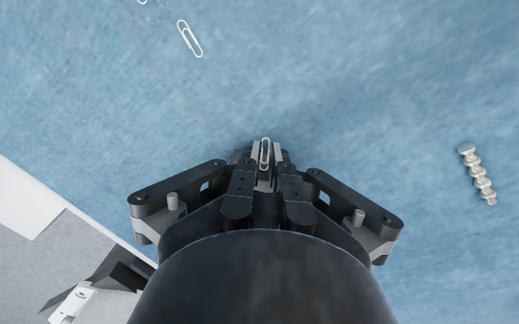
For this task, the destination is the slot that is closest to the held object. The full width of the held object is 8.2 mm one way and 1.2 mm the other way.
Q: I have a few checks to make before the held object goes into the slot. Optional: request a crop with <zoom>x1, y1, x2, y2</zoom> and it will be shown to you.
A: <zoom>210, 110, 310, 210</zoom>
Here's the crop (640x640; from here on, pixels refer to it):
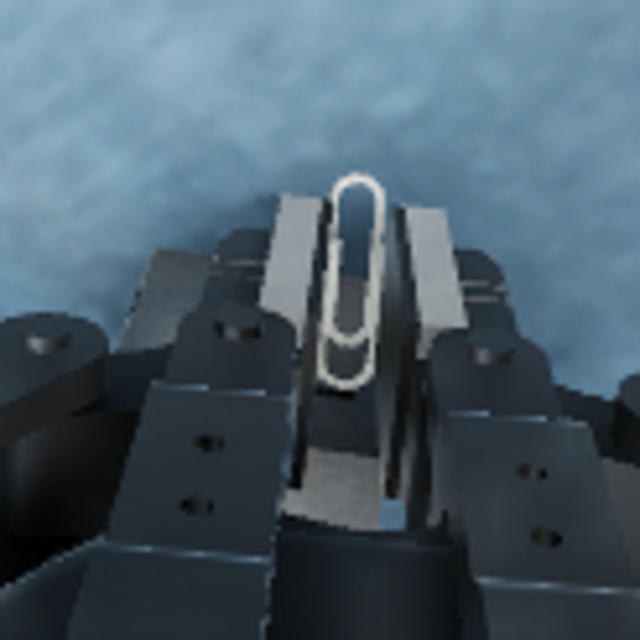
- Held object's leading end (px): (342, 388)
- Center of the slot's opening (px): (320, 391)
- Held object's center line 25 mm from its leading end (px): (361, 202)
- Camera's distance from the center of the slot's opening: 19.1 cm
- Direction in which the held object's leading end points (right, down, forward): [-0.09, 0.98, 0.19]
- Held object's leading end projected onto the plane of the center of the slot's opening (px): (341, 393)
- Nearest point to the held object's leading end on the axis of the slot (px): (321, 385)

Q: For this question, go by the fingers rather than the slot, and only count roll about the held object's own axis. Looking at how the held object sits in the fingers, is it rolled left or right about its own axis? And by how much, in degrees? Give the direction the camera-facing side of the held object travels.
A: Hard to tell from this view: probably between 33° left and 5° right. A closer look or another angle would help.

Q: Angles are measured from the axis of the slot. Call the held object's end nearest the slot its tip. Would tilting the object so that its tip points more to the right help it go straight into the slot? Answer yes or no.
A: no

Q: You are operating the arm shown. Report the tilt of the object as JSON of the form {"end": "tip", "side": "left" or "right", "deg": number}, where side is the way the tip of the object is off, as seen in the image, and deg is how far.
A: {"end": "tip", "side": "right", "deg": 4}

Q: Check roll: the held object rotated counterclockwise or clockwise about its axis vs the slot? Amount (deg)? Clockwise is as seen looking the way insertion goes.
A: Can't tell exactly from this view: probably between 10° clockwise and 27° counterclockwise. A closer look or another angle would help.

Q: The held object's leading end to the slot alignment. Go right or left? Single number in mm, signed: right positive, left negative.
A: -3

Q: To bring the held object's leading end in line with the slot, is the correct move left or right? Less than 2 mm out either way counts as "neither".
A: Left

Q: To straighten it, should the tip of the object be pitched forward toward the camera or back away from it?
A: The tip should be pitched back away from the camera.

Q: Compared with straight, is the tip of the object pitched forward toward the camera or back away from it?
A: The tip is pitched forward toward the camera.
